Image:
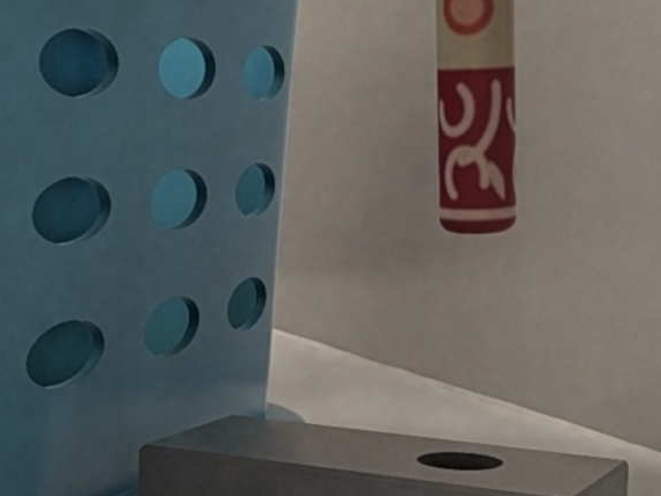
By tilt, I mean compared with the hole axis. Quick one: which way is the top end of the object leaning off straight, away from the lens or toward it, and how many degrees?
Toward the lens, 3°

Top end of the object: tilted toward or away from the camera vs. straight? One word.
toward

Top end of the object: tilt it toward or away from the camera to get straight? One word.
away

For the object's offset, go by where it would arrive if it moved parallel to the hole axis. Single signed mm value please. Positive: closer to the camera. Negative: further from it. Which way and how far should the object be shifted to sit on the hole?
-1.6

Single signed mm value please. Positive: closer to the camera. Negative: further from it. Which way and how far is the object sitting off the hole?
1.6

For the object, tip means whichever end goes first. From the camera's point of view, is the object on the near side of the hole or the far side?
The near side.

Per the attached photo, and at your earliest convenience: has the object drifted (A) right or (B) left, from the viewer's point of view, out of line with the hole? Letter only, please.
A

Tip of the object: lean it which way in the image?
Left

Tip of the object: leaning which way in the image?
Right

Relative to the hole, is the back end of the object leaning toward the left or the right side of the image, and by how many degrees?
Toward the left side, 3 degrees
